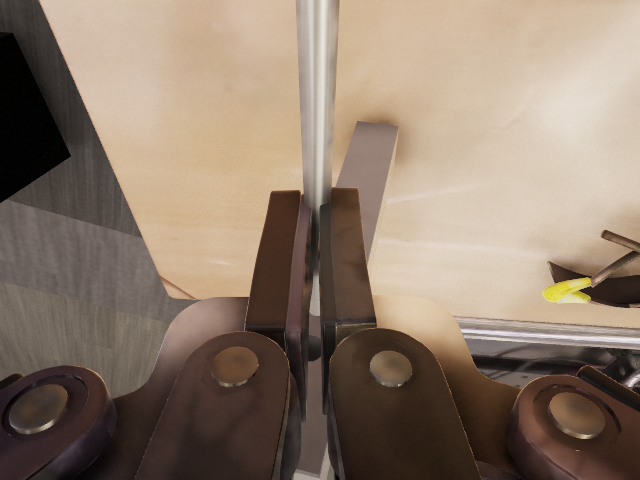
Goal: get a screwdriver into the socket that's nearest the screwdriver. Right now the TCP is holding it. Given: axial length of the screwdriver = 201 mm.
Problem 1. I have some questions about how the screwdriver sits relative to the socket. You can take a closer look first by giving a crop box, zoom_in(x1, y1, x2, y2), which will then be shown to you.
zoom_in(250, 250, 400, 400)
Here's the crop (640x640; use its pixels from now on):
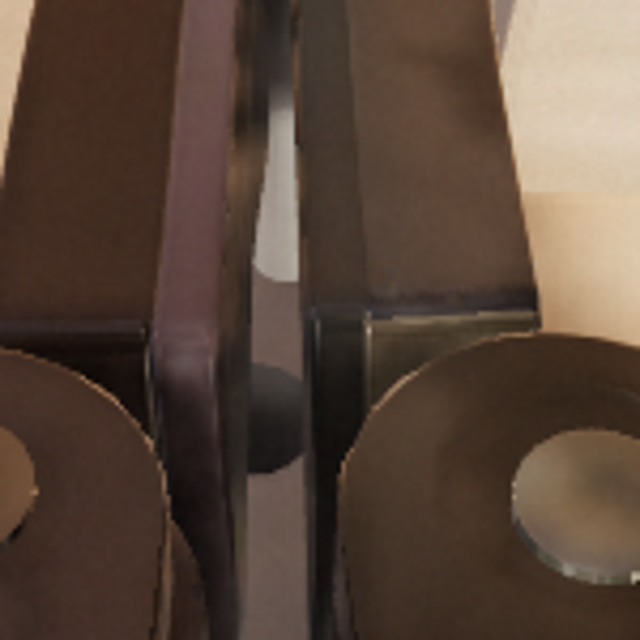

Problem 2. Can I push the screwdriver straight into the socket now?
Not yet. Tilt the screwdriver's back end 3.4° further from the camera, pivoting on its leading end. Move the screwdriver 3 mm to the left. Then guide it straight in.

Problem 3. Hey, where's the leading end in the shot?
(287, 252)

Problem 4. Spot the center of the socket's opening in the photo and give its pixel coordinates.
(253, 417)

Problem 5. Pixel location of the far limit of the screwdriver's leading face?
(284, 218)

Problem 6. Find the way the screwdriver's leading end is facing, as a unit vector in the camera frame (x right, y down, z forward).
[0.02, 0.61, 0.79]

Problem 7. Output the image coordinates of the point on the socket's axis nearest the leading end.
(239, 253)

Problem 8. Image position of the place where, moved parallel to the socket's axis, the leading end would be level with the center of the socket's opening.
(295, 415)

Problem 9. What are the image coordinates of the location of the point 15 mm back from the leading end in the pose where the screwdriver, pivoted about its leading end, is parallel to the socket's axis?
(279, 95)
